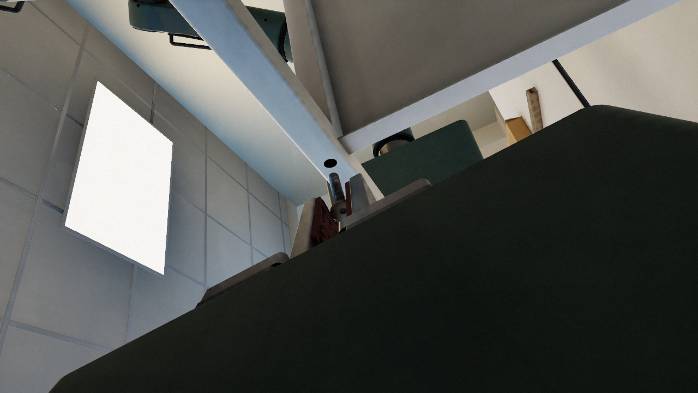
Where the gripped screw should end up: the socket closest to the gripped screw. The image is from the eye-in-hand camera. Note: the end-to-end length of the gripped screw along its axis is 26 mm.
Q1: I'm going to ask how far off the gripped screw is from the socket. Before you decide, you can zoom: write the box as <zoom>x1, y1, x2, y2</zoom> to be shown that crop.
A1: <zoom>280, 130, 400, 250</zoom>
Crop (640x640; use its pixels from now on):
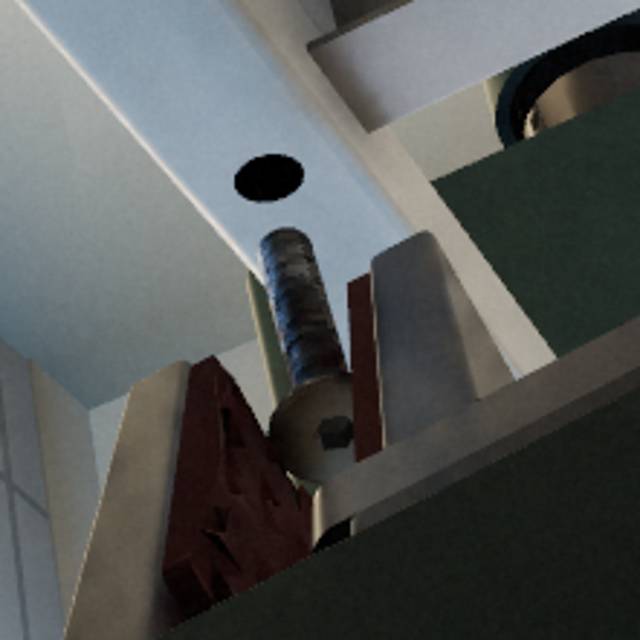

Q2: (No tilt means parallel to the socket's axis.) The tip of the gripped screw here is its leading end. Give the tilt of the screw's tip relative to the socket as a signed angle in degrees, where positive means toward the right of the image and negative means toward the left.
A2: -2°

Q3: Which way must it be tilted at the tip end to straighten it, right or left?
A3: right

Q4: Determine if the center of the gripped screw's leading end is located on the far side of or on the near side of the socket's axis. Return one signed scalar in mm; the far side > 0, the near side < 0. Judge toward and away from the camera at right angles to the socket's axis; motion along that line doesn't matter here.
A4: -4

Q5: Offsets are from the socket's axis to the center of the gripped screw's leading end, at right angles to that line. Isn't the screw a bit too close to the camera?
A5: Yes

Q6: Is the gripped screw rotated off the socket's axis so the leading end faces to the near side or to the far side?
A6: Far side

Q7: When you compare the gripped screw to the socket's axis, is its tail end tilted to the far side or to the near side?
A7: Near side
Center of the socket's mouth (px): [269, 178]
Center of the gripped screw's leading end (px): [283, 247]
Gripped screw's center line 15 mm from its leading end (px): [312, 350]
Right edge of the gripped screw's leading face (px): [311, 240]
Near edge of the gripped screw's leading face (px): [278, 224]
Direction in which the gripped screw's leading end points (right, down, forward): [-0.18, -0.59, 0.79]
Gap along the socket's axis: 11 mm
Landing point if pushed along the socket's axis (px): [263, 149]
